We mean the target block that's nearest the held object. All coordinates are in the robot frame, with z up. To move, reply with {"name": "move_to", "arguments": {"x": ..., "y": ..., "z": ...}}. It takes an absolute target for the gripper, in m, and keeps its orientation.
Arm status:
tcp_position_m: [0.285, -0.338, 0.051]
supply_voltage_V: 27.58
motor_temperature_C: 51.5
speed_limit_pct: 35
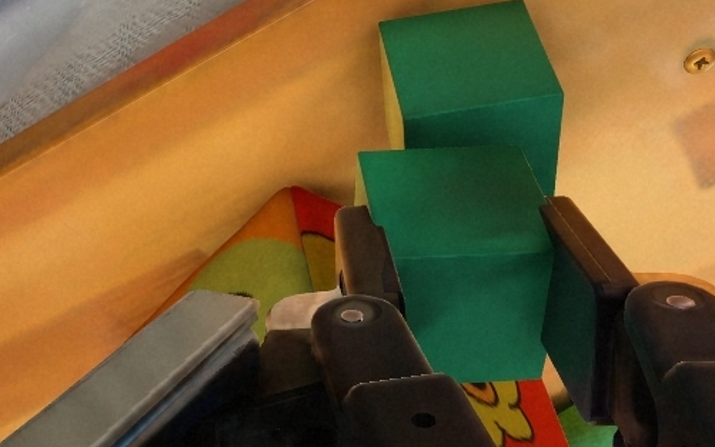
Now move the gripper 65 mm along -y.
{"name": "move_to", "arguments": {"x": 0.285, "y": -0.403, "z": 0.051}}
